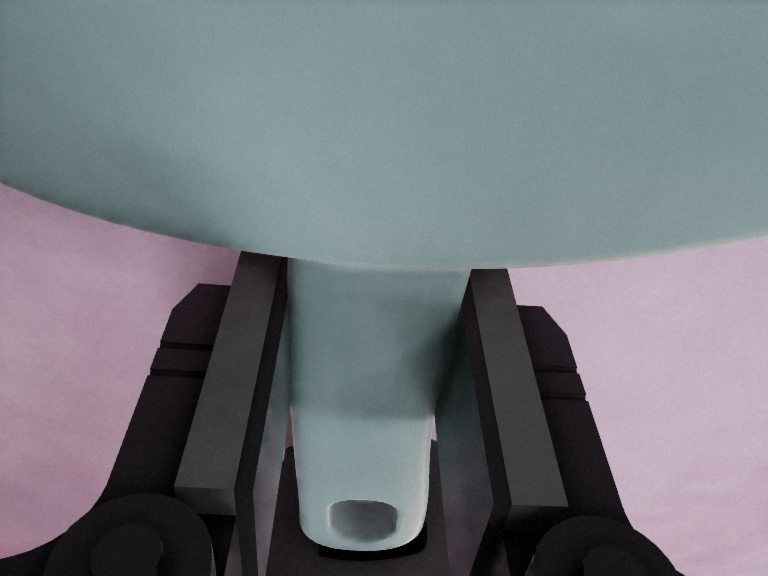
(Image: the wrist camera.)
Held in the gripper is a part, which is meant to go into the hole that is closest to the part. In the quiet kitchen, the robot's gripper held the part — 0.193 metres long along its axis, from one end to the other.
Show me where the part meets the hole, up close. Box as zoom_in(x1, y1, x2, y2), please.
zoom_in(120, 136, 560, 576)
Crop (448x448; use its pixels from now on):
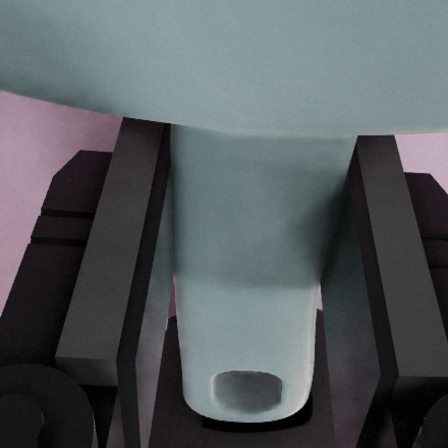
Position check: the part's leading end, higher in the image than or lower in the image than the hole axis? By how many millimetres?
lower, 0.5 mm
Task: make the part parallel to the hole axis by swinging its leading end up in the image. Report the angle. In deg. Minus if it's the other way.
12
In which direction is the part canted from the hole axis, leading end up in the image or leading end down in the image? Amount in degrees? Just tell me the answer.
down, 12°
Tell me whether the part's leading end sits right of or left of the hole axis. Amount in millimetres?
left, 0.5 mm
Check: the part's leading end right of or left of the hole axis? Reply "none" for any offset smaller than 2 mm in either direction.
none
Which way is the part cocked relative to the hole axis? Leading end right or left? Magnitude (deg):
left, 3°
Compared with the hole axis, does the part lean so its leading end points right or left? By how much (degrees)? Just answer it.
left, 3°
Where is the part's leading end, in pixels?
(247, 403)
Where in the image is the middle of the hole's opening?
(252, 407)
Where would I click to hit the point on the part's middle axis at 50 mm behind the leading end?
(248, 254)
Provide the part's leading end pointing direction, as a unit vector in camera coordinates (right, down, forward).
[-0.02, 0.67, 0.74]
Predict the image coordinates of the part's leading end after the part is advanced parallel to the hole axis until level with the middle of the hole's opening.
(249, 409)
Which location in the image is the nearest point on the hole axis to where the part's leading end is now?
(250, 401)
